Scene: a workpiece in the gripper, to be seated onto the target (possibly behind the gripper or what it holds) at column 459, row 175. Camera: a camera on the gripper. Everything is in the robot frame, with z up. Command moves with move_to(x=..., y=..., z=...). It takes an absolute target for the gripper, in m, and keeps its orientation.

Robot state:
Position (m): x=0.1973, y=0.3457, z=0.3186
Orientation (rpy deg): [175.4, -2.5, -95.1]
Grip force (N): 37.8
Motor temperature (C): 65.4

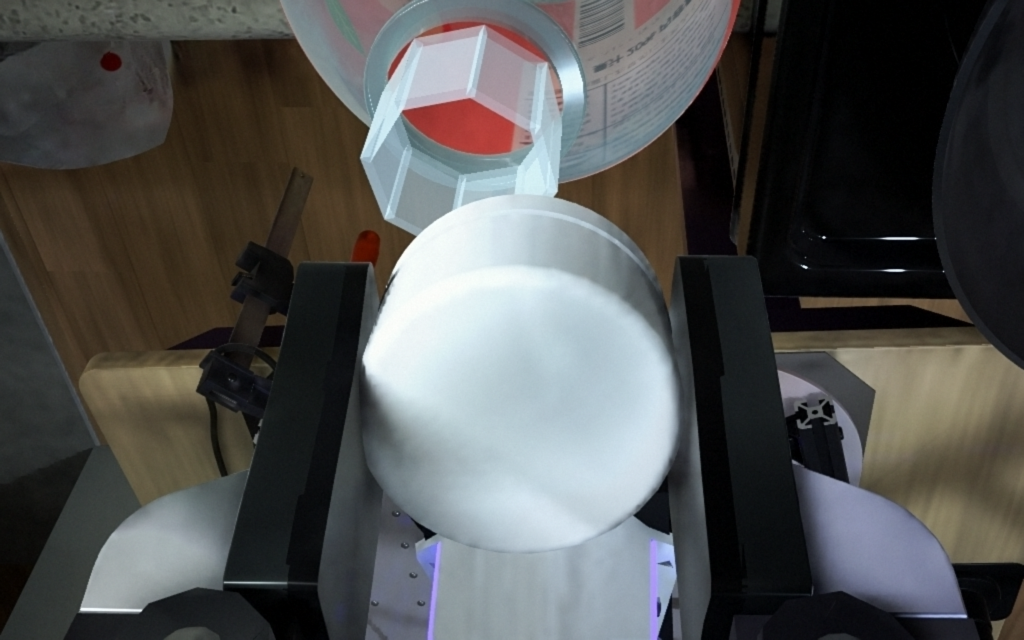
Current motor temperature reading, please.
65.4 C
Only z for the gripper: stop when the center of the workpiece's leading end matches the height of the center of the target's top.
move_to(x=0.1973, y=0.3457, z=0.2897)
